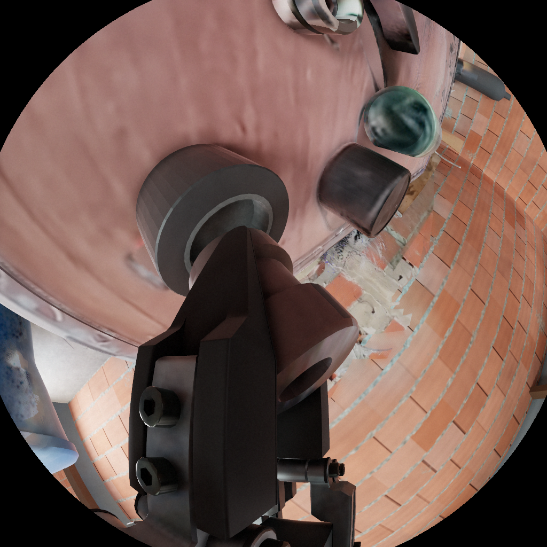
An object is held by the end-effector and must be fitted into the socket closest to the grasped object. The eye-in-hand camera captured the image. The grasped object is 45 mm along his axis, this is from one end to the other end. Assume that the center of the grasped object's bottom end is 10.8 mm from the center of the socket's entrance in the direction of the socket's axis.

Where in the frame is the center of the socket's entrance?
x=232, y=241
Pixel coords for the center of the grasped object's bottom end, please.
x=234, y=271
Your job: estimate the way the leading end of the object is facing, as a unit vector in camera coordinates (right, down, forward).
[-0.54, -0.51, 0.67]
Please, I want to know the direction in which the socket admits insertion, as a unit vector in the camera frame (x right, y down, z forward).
[-0.65, -0.63, 0.43]
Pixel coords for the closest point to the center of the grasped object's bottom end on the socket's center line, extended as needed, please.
x=248, y=257
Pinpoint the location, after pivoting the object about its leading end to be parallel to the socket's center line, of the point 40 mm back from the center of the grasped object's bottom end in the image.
x=315, y=358
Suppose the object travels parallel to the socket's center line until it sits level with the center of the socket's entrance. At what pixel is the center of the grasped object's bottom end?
x=218, y=254
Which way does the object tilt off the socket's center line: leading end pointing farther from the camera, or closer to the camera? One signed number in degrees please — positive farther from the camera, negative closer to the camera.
+17
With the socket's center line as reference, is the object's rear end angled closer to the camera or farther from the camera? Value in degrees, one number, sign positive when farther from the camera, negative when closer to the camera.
-17
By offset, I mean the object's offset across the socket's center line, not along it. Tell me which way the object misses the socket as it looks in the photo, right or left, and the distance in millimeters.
Left, 7.1 millimeters
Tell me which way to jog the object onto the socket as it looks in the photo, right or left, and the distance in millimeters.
Right, 7.1 millimeters
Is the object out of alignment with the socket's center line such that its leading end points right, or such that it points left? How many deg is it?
Right, 1°
